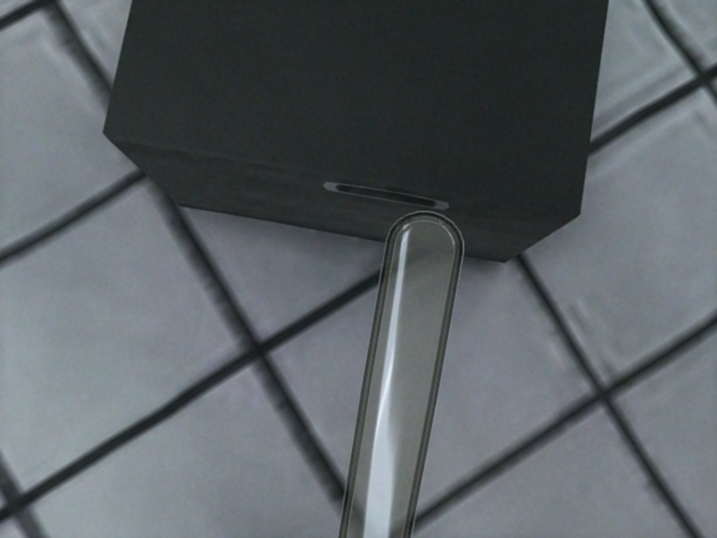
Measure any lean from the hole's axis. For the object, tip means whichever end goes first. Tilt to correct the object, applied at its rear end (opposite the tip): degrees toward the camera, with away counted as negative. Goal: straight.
11°
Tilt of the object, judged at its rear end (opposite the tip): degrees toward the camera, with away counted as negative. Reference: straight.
-11°
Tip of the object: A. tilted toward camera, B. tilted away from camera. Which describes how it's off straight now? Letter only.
A
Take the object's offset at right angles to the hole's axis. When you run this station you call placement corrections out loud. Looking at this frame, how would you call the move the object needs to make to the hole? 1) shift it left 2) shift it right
1
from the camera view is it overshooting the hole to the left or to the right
to the right
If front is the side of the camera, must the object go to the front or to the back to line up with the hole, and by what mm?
To the front, 3.5 mm.
